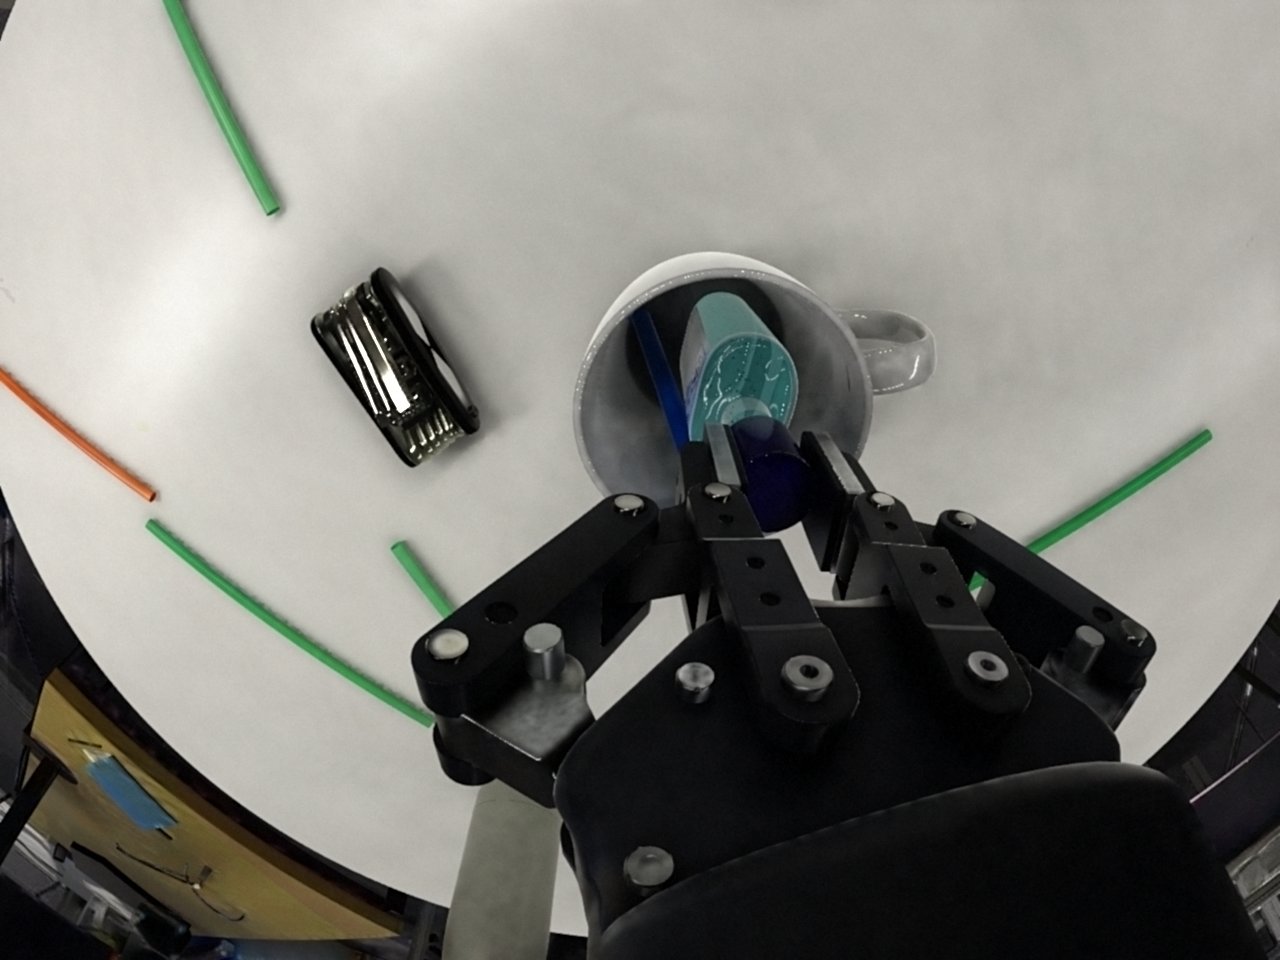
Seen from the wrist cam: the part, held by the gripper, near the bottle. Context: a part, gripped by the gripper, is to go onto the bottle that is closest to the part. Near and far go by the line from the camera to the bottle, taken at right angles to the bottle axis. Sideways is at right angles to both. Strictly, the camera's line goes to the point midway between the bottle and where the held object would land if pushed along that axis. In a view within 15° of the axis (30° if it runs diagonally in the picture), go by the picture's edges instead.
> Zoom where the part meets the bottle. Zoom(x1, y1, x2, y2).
zoom(650, 330, 850, 530)
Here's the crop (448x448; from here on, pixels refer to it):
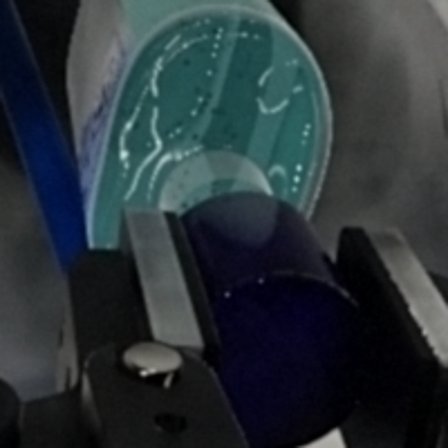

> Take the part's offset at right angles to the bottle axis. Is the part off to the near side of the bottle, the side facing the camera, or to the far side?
far

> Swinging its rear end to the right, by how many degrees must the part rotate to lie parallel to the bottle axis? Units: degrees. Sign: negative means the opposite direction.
-1

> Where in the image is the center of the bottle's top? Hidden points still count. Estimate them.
(217, 205)

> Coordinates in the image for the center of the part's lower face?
(238, 271)

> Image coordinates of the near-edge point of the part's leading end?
(210, 195)

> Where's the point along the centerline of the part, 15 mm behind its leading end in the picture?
(258, 323)

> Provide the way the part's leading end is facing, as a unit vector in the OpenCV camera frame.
[0.01, -0.46, 0.89]

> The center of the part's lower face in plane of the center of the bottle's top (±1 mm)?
no

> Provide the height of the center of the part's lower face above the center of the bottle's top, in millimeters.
13

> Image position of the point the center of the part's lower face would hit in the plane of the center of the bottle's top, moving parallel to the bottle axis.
(224, 232)

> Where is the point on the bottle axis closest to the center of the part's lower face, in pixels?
(231, 242)

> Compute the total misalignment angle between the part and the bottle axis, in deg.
1
